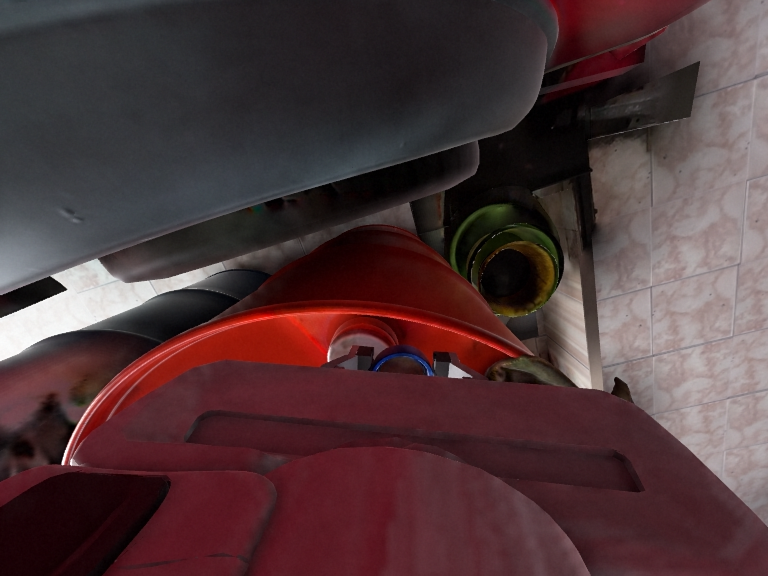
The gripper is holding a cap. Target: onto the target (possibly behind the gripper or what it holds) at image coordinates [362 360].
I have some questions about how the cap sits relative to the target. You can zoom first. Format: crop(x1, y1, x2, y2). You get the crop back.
crop(260, 190, 520, 450)
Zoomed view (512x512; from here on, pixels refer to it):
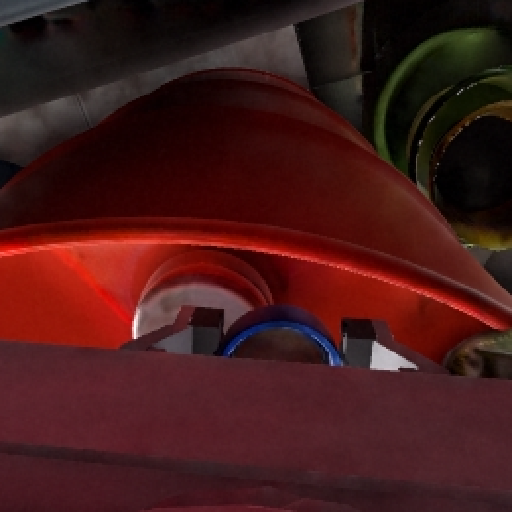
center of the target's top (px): (202, 335)
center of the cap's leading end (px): (277, 354)
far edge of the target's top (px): (201, 394)
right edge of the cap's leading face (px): (335, 357)
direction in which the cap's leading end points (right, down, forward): [0.01, -0.30, 0.96]
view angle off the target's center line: 33 deg
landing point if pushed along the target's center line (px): (275, 323)
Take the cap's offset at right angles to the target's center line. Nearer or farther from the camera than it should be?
nearer
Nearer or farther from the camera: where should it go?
farther
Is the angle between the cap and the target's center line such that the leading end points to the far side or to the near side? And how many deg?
0 deg
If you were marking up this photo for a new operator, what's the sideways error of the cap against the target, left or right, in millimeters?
Right, 27.9 mm
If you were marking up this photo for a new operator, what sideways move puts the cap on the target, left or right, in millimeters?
Left, 27.9 mm
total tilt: 0 deg
